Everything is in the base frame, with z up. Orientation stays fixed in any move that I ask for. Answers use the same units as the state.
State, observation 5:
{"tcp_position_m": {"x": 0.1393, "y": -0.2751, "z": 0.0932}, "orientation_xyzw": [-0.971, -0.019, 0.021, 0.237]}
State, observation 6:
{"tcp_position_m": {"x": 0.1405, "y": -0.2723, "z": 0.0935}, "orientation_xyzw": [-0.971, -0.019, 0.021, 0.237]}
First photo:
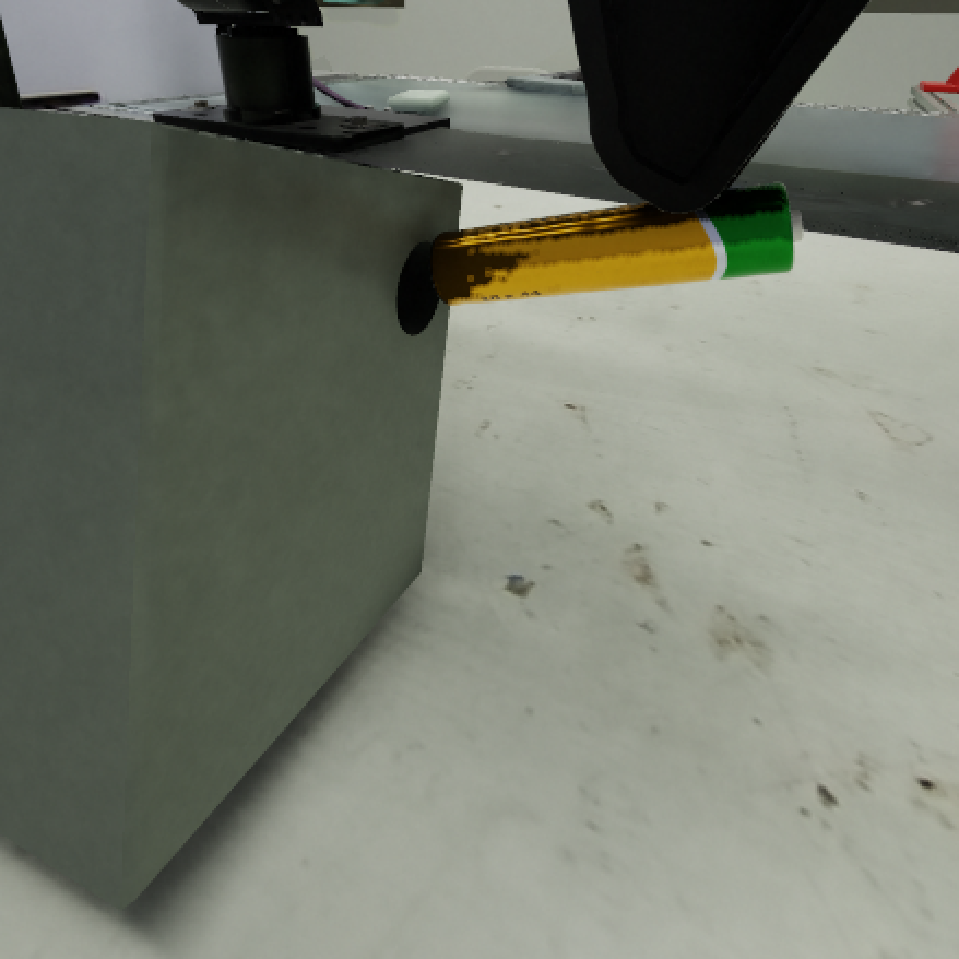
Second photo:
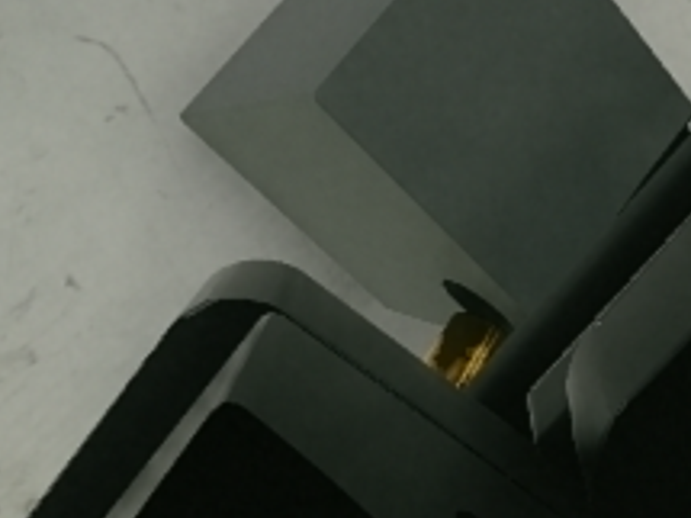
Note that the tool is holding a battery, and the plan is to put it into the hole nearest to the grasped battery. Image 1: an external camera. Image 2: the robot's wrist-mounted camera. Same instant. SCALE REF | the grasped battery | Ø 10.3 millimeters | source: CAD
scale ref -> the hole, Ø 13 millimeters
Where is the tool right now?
{"x": 0.1405, "y": -0.2723, "z": 0.0935}
